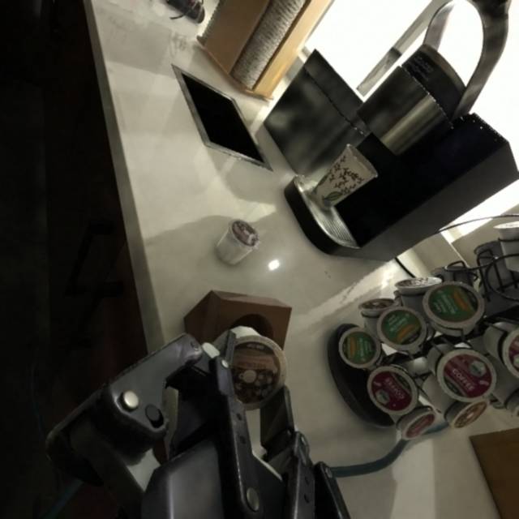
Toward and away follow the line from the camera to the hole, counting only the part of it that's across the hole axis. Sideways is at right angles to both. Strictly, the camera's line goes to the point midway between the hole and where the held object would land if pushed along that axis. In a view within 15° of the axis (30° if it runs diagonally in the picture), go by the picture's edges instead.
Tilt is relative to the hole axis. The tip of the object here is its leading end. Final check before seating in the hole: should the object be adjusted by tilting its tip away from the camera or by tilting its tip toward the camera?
It should be adjusted by tilting its tip 11° toward the camera.
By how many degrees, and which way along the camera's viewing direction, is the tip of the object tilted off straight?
11° away from the camera
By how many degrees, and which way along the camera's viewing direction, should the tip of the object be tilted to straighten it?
11° toward the camera
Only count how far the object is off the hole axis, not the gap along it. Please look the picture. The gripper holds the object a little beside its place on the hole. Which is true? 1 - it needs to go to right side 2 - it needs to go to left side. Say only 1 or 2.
1
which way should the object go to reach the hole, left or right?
right
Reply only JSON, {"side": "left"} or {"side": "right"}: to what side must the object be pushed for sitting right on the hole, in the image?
{"side": "right"}
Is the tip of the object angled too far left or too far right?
Too far right
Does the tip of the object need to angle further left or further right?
Further left
